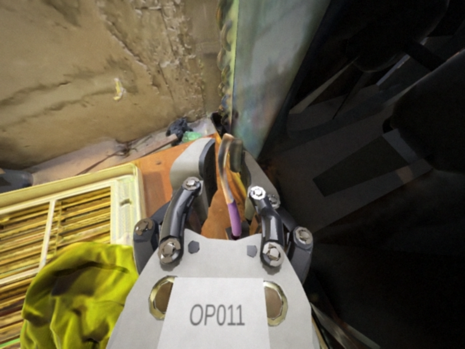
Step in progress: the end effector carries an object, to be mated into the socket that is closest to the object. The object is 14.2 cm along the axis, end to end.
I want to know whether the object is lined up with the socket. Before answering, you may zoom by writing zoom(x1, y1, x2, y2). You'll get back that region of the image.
zoom(180, 180, 280, 280)
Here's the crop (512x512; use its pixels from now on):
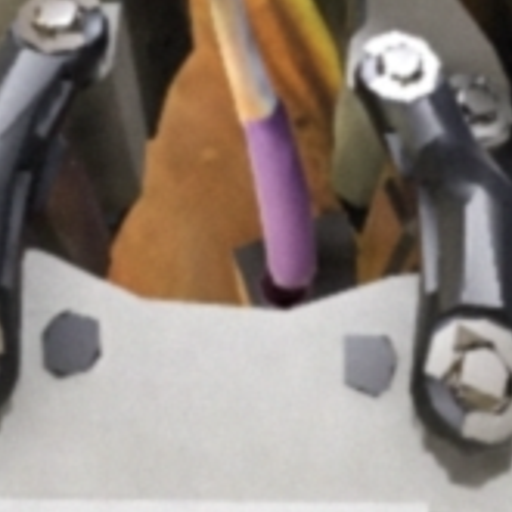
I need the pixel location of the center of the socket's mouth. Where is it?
(285, 284)
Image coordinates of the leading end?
(292, 268)
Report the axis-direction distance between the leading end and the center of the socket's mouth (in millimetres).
0.5
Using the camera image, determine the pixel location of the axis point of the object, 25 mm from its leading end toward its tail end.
(286, 212)
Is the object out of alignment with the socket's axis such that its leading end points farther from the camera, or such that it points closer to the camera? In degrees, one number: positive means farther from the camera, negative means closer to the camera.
-1
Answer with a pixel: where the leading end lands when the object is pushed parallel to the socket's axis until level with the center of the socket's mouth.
(293, 269)
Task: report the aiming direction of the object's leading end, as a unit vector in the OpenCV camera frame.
[0.08, 0.79, 0.60]
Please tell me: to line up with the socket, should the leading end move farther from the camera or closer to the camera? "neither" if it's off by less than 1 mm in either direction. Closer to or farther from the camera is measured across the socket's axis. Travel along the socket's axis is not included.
closer
